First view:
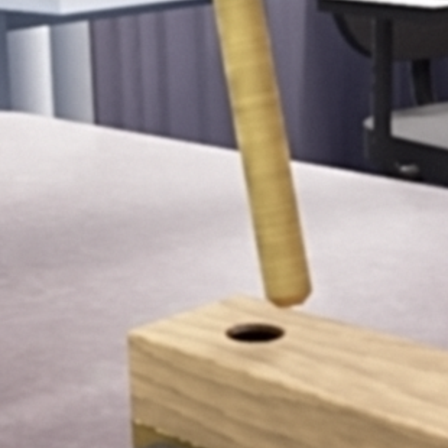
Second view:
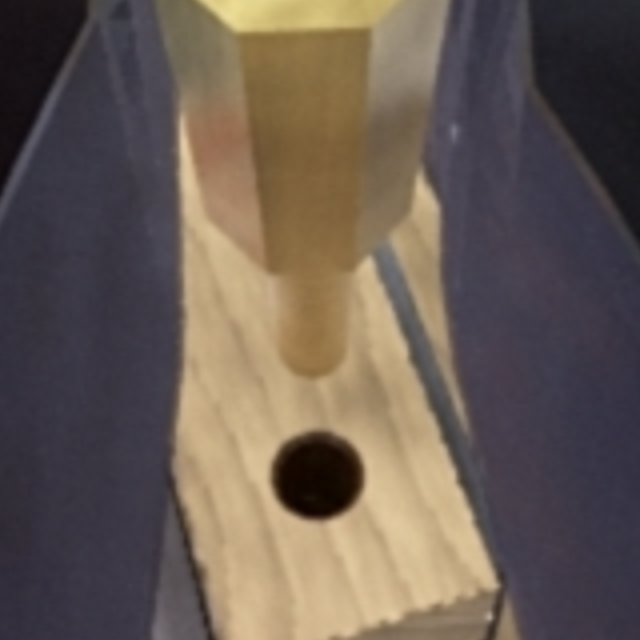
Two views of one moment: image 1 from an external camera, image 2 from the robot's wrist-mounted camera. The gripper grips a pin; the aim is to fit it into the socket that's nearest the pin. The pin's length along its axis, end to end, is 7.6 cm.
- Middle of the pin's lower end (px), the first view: (290, 306)
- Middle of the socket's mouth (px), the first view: (254, 332)
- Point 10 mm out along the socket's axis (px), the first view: (252, 257)
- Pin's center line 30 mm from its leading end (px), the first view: (249, 67)
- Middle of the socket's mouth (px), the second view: (317, 474)
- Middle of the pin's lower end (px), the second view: (312, 345)
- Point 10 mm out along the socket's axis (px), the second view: (317, 419)
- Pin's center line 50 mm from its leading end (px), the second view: (306, 129)
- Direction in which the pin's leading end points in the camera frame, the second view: [0.00, 0.41, 0.91]
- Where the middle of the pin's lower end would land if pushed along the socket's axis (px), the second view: (312, 379)
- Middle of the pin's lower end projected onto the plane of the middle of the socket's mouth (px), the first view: (292, 351)

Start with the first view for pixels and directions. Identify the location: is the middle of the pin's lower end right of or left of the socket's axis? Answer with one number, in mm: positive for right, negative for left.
4.6

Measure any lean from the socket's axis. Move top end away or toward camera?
toward

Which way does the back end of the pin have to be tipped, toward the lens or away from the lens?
Toward the lens

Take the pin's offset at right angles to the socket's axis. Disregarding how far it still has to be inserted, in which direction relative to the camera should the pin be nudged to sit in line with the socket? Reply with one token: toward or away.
away
